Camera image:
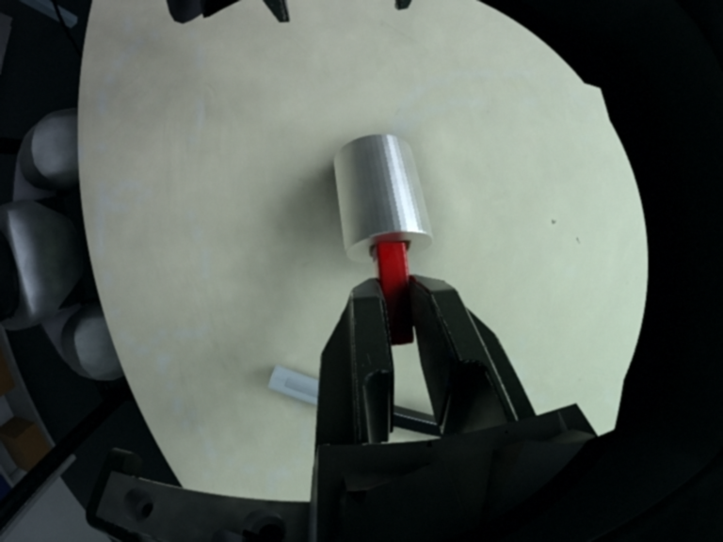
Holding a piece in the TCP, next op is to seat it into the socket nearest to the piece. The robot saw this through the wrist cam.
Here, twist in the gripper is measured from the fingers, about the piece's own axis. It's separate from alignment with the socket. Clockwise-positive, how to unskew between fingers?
-8°
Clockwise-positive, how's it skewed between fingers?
+8°
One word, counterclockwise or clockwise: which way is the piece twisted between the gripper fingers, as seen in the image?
clockwise
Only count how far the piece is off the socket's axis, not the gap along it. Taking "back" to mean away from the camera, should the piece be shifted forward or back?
back
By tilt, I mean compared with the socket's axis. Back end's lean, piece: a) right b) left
b
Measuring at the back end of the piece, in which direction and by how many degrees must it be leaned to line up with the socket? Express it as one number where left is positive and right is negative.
-4°
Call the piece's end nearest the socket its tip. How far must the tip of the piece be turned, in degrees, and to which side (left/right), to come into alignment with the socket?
4 degrees, left
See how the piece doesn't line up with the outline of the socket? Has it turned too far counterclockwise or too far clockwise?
clockwise
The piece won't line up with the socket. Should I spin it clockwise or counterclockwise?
Spin it 10° counterclockwise.
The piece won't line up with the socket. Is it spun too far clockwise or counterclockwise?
It's spun 10° too far clockwise.
